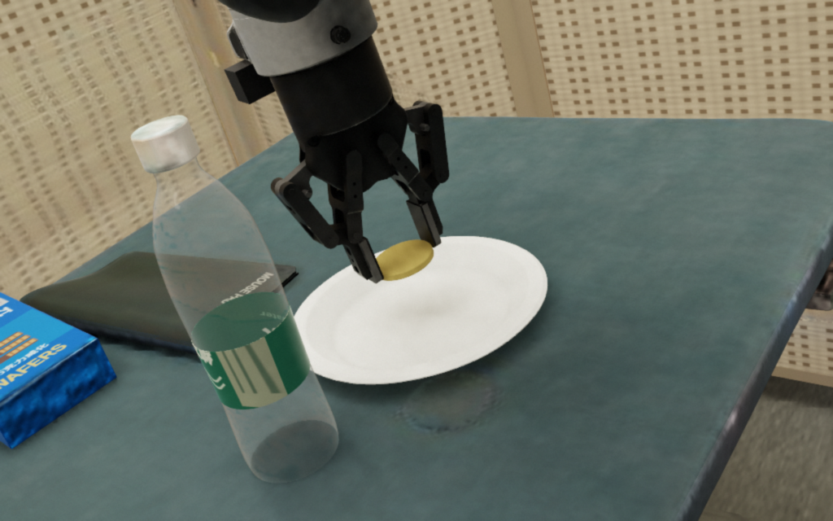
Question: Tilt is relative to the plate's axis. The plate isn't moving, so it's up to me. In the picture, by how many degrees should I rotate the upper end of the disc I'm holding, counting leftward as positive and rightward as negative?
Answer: -6°
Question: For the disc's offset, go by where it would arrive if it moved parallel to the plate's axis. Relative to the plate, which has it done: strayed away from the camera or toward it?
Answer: away
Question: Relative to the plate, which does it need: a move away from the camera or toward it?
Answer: toward
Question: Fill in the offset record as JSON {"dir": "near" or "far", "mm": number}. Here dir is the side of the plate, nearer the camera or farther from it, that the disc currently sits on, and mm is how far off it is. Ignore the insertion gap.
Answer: {"dir": "far", "mm": 8}
